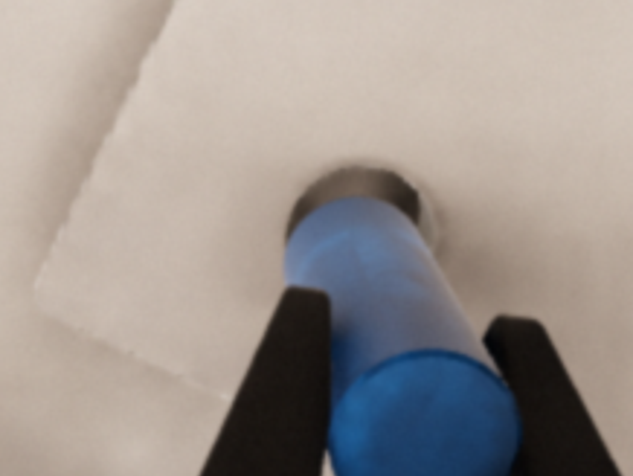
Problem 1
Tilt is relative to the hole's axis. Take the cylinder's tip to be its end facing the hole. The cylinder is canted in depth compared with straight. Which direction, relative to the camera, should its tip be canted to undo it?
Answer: Away from the camera

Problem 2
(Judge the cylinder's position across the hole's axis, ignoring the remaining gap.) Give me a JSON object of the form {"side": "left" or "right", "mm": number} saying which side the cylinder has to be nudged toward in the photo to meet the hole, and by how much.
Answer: {"side": "right", "mm": 1.6}

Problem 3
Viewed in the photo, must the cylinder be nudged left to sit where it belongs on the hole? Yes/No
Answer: No

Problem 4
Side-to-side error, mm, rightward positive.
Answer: -1.6 mm

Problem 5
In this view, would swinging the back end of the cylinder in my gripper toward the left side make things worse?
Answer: No

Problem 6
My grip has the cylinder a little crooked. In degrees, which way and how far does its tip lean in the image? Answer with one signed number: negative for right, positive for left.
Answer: 2°
